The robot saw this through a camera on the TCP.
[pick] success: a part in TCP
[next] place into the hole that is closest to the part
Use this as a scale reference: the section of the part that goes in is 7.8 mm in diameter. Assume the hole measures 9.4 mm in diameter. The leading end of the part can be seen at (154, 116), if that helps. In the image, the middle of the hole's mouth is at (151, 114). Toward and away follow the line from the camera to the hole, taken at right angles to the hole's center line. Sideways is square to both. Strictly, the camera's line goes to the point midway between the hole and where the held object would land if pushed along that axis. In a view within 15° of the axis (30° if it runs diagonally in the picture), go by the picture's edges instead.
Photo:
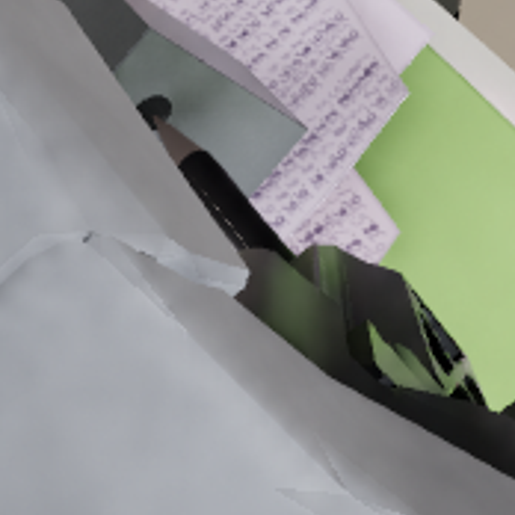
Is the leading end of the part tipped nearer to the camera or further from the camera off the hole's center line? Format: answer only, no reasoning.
Nearer
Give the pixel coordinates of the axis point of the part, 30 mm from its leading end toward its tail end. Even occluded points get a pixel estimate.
(232, 213)
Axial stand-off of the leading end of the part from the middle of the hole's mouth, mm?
0.7 mm
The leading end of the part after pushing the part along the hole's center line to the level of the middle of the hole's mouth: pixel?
(152, 114)
